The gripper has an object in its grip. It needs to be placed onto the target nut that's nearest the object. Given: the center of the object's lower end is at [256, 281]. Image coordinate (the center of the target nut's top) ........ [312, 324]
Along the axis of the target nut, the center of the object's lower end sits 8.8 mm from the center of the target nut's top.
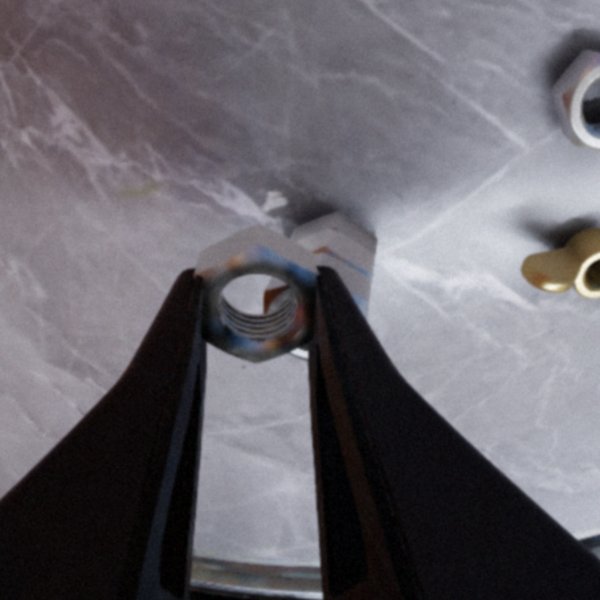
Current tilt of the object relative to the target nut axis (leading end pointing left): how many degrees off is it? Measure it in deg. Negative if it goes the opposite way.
14
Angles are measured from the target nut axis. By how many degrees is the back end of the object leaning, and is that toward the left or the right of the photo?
14°, toward the right.
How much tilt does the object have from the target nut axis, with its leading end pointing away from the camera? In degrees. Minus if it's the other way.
9
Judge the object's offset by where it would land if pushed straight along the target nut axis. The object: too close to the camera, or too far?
Too close
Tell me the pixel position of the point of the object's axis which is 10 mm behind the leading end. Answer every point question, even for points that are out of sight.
[257, 305]
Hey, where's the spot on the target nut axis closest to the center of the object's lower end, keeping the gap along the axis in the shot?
[305, 347]
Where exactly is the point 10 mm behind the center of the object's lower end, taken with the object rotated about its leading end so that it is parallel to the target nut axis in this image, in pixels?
[243, 307]
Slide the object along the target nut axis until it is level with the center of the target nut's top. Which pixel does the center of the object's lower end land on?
[267, 260]
